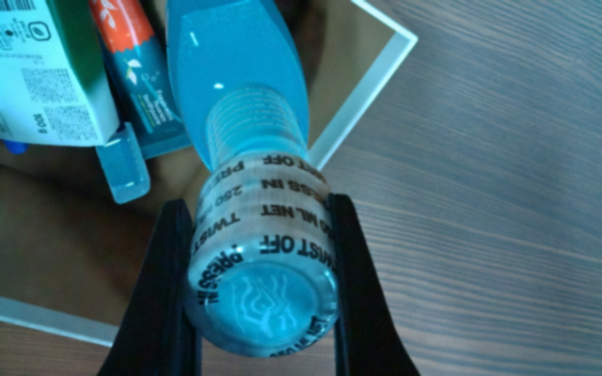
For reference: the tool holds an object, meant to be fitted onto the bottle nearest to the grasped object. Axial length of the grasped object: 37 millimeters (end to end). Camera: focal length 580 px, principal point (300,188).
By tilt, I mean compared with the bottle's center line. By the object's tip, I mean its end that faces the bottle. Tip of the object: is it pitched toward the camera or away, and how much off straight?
Away, 6°
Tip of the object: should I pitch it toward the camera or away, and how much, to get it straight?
Toward, 6°
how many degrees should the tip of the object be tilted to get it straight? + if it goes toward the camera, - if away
+6°
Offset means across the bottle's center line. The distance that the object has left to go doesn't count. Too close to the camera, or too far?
Too far.
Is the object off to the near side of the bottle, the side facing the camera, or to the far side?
far
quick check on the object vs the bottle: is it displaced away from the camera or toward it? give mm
away from the camera, 4.5 mm
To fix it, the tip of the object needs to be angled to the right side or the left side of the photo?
It needs to be angled to the left side.
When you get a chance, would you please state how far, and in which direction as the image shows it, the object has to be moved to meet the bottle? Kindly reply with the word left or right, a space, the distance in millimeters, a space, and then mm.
right 1.2 mm
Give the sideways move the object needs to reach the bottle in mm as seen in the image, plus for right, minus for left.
+1.2 mm
